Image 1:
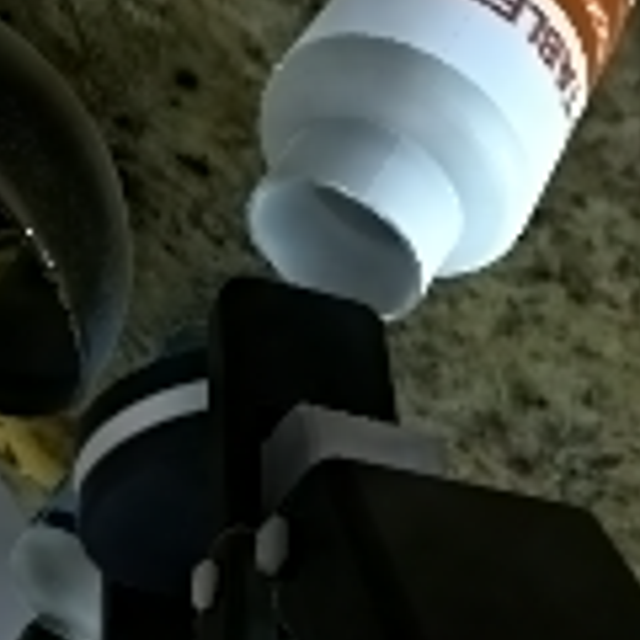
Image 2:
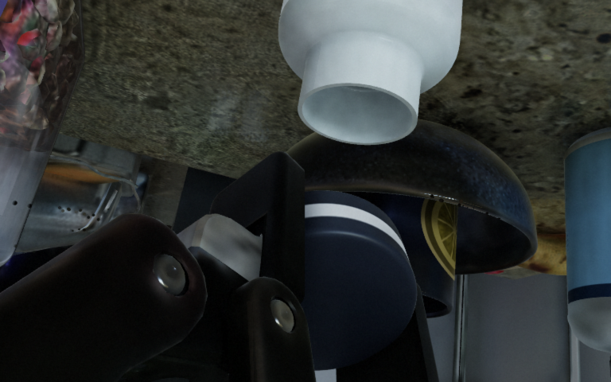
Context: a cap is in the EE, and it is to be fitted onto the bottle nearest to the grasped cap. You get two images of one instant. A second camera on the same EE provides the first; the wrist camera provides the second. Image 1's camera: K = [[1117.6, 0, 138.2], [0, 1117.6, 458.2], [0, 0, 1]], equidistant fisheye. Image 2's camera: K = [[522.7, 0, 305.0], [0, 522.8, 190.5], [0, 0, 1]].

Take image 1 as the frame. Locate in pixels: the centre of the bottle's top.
(332, 251)

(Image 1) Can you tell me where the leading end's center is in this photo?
(215, 437)

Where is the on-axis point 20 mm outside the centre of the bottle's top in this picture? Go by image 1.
(274, 341)

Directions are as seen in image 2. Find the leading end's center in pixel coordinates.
(316, 263)

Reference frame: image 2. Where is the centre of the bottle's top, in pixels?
(356, 117)

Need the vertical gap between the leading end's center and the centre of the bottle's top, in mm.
42

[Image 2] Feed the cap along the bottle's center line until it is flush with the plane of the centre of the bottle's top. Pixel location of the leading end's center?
(340, 104)

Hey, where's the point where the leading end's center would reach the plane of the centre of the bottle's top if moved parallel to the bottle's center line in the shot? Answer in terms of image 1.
(350, 231)

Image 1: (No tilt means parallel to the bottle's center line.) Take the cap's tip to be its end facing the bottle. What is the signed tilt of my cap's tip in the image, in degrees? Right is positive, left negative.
-34°

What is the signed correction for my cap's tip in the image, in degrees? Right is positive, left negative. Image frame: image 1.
34°

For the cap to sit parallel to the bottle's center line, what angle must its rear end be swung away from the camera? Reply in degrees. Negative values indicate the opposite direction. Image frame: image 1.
19

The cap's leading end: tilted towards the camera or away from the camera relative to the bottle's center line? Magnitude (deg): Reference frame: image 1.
19° away

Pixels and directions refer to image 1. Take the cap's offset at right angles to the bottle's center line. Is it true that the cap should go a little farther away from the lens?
Yes

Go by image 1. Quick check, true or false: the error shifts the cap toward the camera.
True
